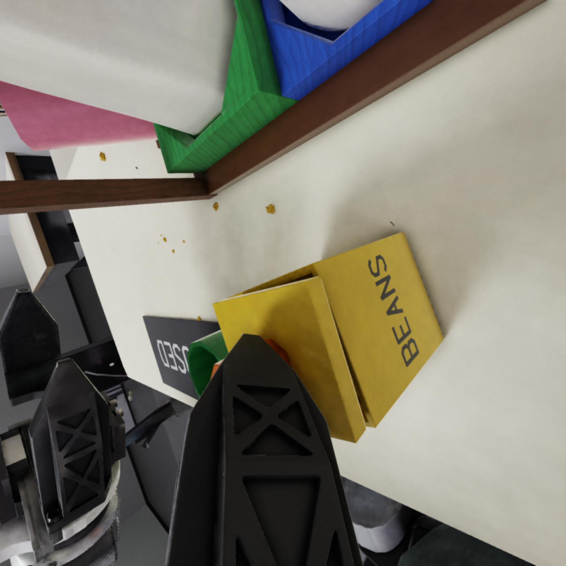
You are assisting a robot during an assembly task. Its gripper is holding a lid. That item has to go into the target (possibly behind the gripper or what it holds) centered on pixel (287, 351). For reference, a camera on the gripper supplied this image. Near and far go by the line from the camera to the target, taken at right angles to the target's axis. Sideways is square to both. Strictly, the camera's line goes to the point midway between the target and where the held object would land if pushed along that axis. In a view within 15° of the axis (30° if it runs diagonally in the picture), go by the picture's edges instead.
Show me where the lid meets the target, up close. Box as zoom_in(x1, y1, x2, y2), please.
zoom_in(216, 180, 566, 530)
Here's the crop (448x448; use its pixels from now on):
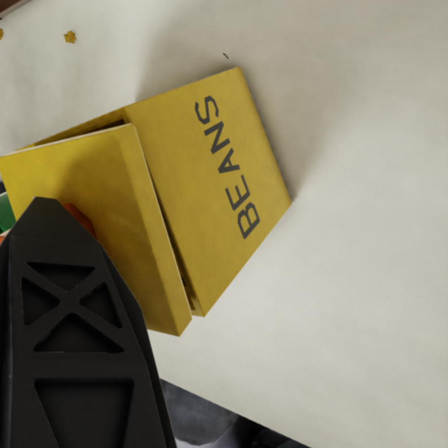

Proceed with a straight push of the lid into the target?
No. Swing the lid's rear end 3 degrees away from the camera, pivoting on its leading end. Roll it 5 degrees counterclockwise, as seen from its rear end. Move the lid 5.2 mm away from the camera. Then guide it straight in.

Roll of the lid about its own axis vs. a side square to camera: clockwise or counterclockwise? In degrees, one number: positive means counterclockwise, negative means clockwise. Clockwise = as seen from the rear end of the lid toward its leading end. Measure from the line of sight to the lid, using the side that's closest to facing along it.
-22

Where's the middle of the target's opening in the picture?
(91, 219)

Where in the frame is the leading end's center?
(93, 220)

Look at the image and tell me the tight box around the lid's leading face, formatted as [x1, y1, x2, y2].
[17, 121, 195, 313]

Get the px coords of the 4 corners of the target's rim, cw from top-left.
(18, 155), (121, 116), (194, 308), (70, 291)

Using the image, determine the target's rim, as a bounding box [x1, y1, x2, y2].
[18, 116, 194, 308]

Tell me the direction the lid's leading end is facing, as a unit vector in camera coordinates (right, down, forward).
[0.65, -0.25, 0.72]

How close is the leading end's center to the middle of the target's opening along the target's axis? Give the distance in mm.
3.7 mm

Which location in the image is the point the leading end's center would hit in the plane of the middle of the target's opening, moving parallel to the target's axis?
(102, 214)

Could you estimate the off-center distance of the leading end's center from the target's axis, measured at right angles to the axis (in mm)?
5.2 mm
